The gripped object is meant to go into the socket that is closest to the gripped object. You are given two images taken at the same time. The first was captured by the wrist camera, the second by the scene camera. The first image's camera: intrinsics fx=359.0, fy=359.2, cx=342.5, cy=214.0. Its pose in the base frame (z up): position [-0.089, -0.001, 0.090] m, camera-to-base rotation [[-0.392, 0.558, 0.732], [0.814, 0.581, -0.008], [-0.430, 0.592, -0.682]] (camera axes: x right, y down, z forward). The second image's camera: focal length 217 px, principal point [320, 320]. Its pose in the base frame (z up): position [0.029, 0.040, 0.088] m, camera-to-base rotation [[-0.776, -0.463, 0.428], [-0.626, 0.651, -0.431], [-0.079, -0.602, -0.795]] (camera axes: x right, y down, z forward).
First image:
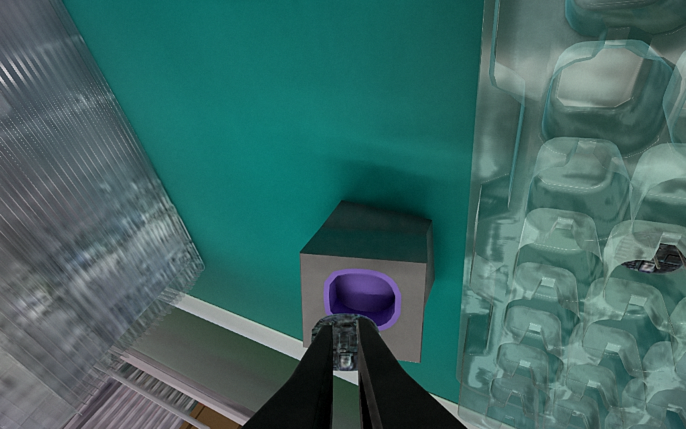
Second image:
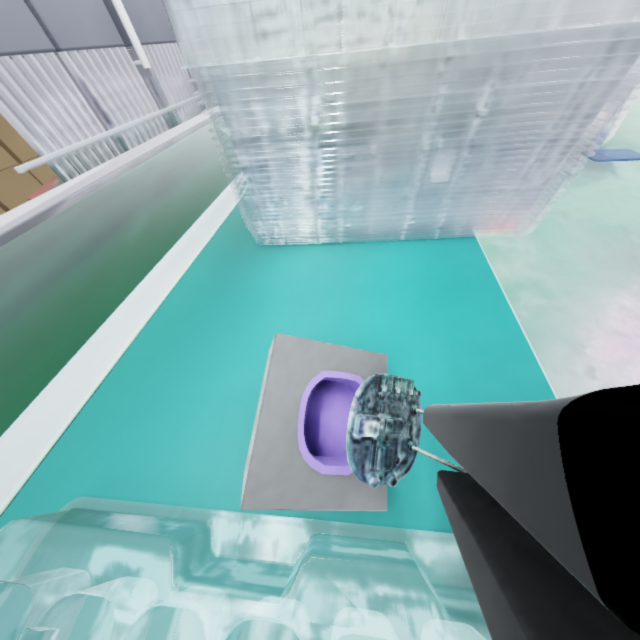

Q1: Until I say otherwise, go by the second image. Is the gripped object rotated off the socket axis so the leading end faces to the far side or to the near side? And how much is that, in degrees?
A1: near side, 10°
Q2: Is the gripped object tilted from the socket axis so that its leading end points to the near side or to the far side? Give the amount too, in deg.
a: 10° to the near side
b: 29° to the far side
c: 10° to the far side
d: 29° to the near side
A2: a
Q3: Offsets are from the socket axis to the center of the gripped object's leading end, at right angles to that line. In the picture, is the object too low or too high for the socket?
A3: It's too high in the picture.
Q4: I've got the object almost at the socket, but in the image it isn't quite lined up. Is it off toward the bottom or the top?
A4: top
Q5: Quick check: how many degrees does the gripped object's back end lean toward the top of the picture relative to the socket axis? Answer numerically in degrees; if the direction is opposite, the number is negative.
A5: -11
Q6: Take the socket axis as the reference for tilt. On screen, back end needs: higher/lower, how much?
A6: Higher, 11°
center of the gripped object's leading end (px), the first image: [345, 342]
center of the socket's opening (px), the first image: [360, 300]
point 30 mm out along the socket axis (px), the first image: [347, 343]
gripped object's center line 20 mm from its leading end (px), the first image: [345, 374]
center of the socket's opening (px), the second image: [338, 418]
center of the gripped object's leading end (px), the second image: [385, 425]
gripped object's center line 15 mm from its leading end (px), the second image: [444, 456]
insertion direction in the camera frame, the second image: [-0.29, 0.32, 0.90]
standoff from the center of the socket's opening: 29.3 mm
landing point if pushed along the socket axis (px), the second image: [339, 415]
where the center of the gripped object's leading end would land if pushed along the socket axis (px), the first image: [358, 300]
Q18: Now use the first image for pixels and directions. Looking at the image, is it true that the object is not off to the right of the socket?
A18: Yes
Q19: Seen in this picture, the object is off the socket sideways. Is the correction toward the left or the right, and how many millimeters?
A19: Toward the right, 0.9 mm
